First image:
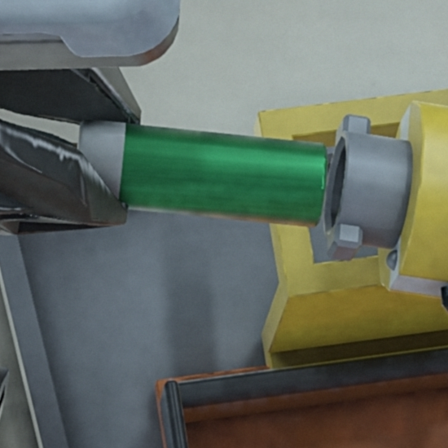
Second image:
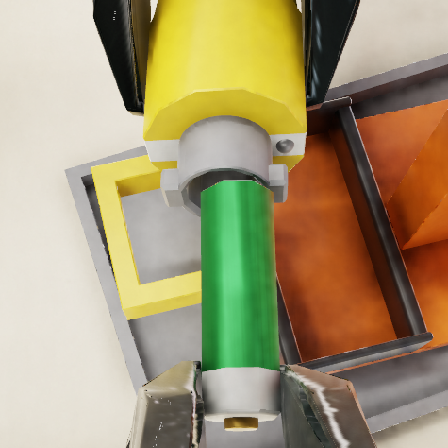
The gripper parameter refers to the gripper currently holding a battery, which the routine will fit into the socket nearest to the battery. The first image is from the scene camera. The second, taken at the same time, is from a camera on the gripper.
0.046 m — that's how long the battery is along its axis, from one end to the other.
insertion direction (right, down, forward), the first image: [0.97, 0.15, 0.17]
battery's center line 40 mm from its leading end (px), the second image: (240, 396)
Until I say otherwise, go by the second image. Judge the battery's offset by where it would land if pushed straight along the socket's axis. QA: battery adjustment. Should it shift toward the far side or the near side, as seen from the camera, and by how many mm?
Far side, 4.8 mm
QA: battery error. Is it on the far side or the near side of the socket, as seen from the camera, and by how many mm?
Near side, 4.8 mm
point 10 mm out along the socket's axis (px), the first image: (280, 176)
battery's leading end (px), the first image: (323, 185)
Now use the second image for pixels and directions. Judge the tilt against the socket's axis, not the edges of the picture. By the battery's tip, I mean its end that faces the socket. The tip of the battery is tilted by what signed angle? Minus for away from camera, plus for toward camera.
+5°
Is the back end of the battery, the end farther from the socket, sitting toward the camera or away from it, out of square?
Away from it
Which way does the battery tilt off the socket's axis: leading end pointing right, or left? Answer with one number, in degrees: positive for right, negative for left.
-1
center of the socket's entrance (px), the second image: (224, 196)
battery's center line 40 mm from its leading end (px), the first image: (98, 163)
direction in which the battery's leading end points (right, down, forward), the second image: [-0.01, -0.97, 0.23]
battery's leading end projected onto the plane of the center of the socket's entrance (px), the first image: (339, 188)
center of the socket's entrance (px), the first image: (335, 184)
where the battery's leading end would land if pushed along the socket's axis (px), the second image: (236, 182)
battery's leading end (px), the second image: (236, 195)
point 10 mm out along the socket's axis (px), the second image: (223, 239)
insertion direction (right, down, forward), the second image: [0.02, -0.95, 0.31]
